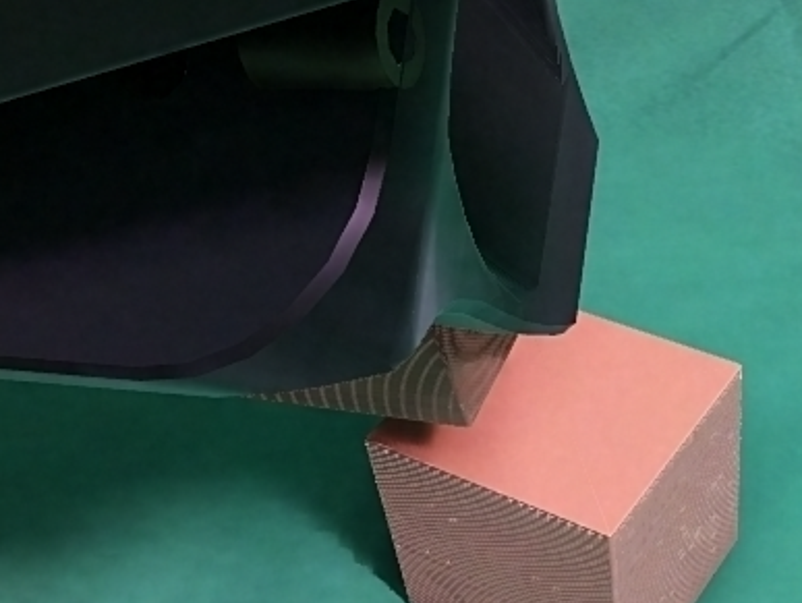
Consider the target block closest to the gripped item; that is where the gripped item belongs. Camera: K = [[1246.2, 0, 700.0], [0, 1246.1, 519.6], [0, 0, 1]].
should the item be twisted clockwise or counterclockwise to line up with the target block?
clockwise

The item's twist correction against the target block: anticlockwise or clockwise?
The twist correction is clockwise.

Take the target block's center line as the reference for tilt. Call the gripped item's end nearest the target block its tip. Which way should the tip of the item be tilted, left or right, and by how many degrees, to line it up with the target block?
Left, 7.1 degrees

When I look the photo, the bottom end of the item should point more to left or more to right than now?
left

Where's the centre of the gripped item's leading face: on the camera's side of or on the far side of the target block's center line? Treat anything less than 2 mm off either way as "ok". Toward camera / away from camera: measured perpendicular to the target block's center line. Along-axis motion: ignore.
Far side

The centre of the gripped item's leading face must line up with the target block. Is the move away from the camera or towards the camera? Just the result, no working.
Towards

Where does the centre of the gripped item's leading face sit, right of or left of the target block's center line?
Left

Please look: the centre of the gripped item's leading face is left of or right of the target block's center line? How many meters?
Left, 0.0158 m

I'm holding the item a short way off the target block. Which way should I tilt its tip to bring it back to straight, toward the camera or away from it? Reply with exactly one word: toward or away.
toward
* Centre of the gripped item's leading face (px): (392, 311)
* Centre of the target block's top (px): (558, 399)
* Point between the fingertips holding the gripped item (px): (387, 210)
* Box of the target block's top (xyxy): [360, 286, 745, 538]
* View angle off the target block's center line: 48.6 degrees
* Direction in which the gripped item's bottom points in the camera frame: [0.12, 0.62, 0.78]
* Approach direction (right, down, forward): [0.00, 0.68, 0.74]

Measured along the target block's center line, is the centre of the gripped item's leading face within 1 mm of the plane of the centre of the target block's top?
No
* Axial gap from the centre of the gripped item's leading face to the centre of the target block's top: 0.0090 m
